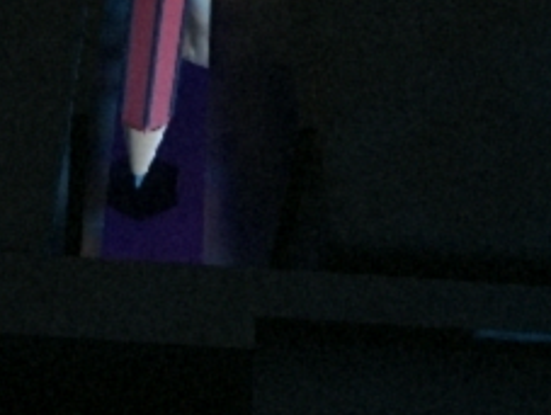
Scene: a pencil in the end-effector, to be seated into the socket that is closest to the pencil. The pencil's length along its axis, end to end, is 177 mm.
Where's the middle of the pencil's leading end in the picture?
(137, 185)
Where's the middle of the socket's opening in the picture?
(140, 185)
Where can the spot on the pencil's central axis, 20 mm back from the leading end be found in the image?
(145, 109)
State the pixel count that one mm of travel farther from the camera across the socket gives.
6.3
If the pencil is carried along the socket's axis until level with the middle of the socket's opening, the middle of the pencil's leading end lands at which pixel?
(136, 189)
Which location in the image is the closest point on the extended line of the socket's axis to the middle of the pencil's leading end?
(140, 181)
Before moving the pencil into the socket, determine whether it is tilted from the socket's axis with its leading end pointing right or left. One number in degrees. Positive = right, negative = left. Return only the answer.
-1
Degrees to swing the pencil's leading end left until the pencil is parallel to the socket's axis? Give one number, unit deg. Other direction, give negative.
-1
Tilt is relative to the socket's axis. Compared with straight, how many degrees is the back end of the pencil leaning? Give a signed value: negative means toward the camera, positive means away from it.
-7°
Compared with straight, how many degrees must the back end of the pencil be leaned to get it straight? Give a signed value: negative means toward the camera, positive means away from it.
+7°
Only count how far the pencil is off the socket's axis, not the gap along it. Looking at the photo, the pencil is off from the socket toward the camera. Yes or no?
Yes
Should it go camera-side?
No.
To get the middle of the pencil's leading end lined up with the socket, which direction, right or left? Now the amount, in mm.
0 mm
